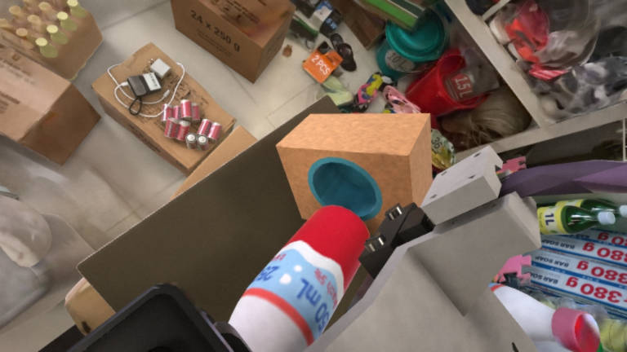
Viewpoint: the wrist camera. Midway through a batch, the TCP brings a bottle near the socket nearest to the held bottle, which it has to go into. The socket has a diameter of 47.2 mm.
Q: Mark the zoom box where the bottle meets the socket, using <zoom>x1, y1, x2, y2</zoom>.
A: <zoom>220, 60, 480, 320</zoom>
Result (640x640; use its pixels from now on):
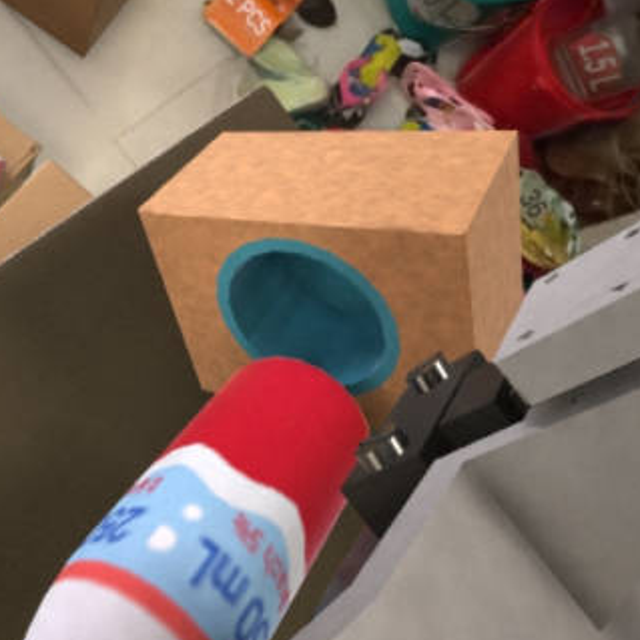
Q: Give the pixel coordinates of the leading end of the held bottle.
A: [300, 417]
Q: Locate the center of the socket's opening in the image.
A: [303, 322]
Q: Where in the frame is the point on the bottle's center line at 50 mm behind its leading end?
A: [213, 538]
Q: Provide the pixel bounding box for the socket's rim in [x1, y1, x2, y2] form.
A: [229, 250, 385, 386]
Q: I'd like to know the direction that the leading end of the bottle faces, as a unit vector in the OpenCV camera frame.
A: [0.49, -0.45, 0.74]
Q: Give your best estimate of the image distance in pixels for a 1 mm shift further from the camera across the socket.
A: 2.4
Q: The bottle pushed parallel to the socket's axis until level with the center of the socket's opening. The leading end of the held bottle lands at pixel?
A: [313, 395]
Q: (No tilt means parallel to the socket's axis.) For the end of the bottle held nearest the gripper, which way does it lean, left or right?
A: left
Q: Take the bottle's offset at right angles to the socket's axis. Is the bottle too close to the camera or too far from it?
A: Too far
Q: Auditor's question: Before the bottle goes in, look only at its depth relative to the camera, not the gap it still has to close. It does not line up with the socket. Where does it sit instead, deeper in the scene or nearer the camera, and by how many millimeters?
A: Deeper in the scene, 25 mm
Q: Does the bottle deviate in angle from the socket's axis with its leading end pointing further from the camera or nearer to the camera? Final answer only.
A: further
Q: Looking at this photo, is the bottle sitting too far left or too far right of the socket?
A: It's sitting too far right.
